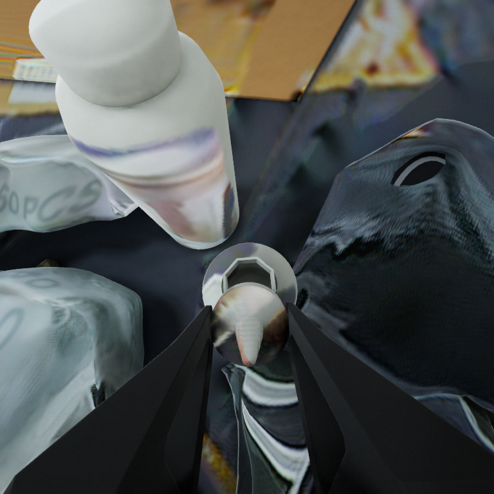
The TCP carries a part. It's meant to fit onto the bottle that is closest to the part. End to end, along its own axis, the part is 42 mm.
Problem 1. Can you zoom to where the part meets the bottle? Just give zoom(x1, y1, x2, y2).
zoom(150, 200, 390, 440)
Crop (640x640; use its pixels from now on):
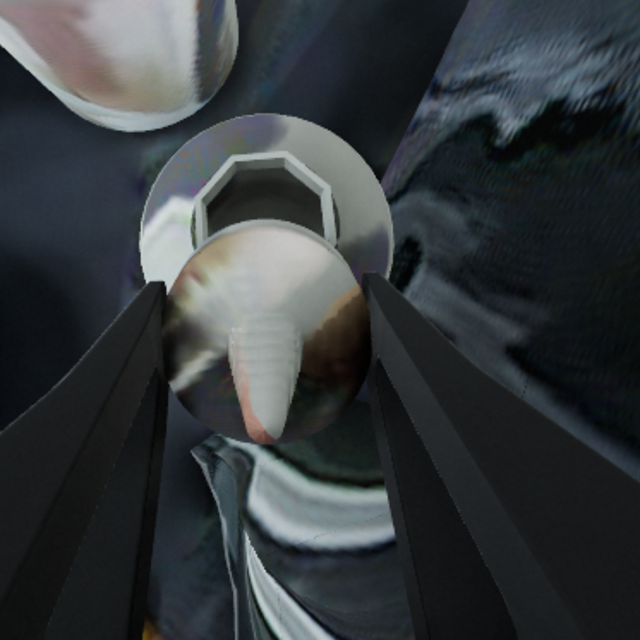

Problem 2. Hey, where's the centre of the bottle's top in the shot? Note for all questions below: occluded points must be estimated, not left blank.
(265, 220)

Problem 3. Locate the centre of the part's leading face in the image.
(265, 313)

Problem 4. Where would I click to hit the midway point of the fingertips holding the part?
(264, 301)

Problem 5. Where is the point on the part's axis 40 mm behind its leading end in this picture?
(264, 422)

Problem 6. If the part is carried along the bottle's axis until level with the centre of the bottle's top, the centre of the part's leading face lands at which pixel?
(265, 312)

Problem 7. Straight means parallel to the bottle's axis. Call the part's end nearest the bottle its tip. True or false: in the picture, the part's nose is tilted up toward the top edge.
True

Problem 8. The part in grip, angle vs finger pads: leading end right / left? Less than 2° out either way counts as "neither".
neither

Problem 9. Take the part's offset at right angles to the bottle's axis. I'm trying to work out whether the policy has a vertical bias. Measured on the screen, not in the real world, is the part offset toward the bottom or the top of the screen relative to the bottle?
Bottom
